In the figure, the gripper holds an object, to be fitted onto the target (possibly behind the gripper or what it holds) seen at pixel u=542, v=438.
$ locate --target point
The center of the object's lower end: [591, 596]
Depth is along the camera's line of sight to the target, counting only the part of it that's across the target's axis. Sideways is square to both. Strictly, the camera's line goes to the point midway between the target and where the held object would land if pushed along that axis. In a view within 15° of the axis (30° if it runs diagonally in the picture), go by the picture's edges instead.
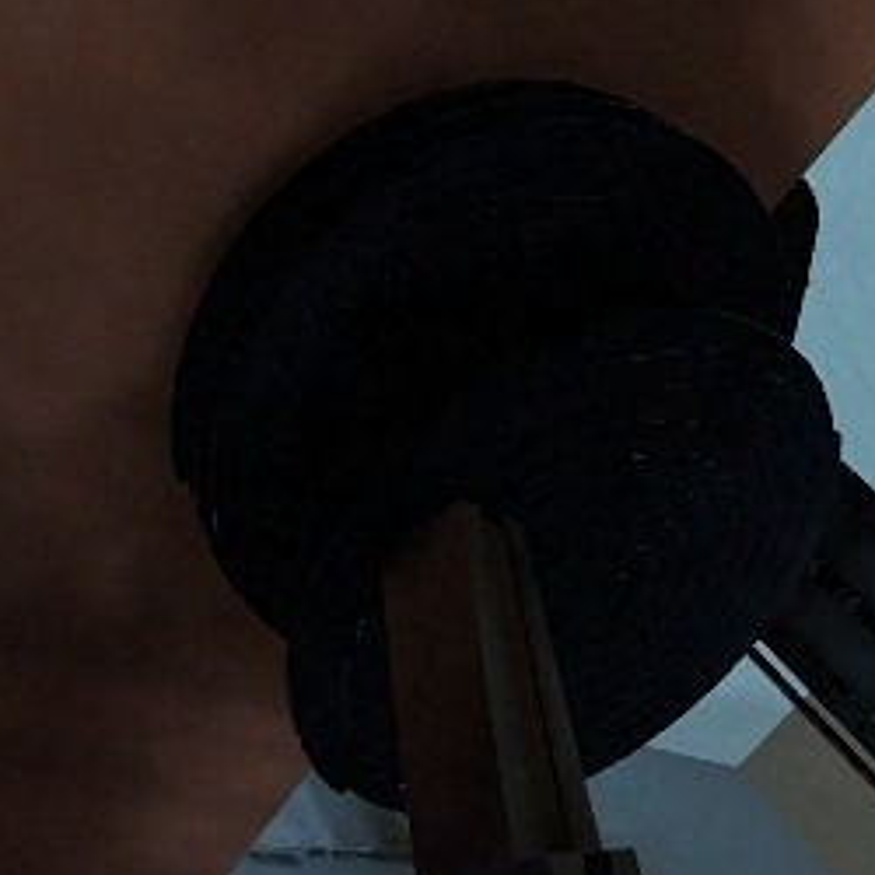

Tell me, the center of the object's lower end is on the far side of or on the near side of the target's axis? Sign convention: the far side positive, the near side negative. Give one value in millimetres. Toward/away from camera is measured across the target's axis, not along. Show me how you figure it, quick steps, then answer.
Leading end at [591, 596], target at [542, 438]
Gap along the axis ≈ 18.0 mm
Pushed straight on, it lands at [542, 539]
Its miss has a component of 75.4 px to the far side
Scale that way ≈ 3.49 px/mm
Offset = 75.4 / 3.49 = 21.6 mm
Final answer: +21.6
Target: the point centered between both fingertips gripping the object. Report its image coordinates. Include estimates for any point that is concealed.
[451, 542]
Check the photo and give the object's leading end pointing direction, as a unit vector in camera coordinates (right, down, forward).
[-0.53, -0.60, 0.60]
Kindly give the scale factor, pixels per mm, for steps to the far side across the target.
3.8
